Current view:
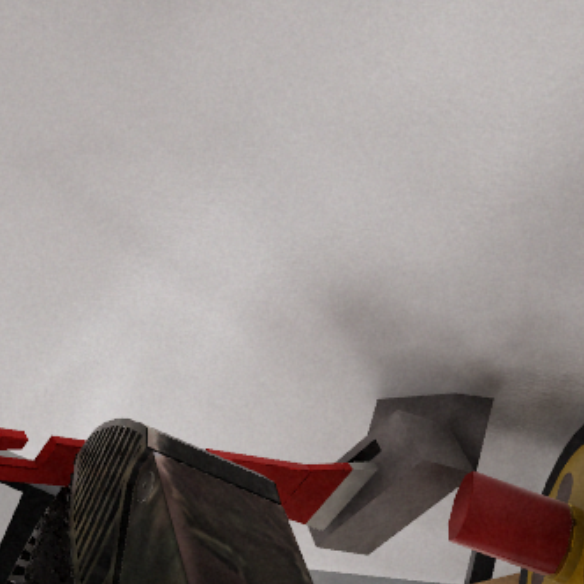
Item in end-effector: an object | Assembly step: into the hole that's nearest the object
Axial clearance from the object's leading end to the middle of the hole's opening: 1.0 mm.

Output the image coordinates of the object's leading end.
(347, 496)
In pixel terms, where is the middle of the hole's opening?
(345, 472)
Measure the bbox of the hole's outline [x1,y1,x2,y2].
[312, 438, 381, 504]
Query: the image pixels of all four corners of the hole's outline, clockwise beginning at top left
(312, 491), (375, 438), (381, 451), (317, 504)
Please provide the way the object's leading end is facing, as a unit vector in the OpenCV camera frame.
[0.69, 0.24, 0.68]
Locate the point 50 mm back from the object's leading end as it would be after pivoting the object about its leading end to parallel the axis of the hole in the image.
(229, 471)
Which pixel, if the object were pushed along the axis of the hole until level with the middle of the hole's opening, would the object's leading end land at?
(350, 497)
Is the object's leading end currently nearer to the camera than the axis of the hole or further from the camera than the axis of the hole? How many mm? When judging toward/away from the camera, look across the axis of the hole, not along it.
Nearer, 3.4 mm
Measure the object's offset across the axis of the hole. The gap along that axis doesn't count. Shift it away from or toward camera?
Away
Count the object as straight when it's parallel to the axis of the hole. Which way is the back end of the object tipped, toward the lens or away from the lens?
Toward the lens
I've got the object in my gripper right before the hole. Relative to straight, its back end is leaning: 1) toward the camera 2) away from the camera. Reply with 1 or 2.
1
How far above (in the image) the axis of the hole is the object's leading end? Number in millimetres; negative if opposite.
-7.3
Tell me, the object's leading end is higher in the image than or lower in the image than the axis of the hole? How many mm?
Lower, 7.3 mm
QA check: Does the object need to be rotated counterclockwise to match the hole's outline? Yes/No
No
